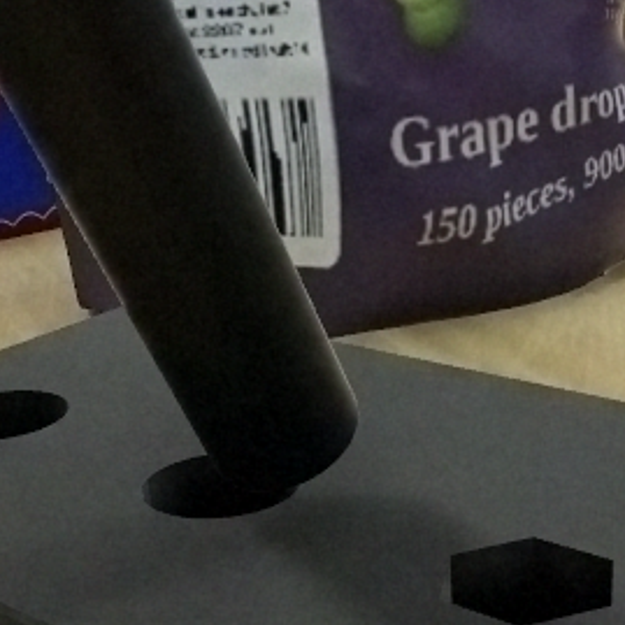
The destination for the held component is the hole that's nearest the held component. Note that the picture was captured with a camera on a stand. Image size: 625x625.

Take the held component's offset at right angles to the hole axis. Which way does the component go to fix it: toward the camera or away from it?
Away from the camera, 7 mm.
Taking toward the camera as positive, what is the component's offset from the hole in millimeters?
7 mm
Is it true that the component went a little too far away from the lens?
No
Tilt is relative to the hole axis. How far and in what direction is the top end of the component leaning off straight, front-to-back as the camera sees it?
20° toward the camera
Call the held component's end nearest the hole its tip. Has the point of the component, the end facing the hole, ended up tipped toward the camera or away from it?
Away from it
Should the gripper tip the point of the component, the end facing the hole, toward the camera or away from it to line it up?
Toward the camera
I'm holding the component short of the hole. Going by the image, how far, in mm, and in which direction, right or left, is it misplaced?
7 mm, right
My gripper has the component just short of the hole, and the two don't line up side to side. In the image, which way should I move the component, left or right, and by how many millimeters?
Left, 7 mm
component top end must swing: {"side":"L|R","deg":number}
{"side":"R","deg":18}
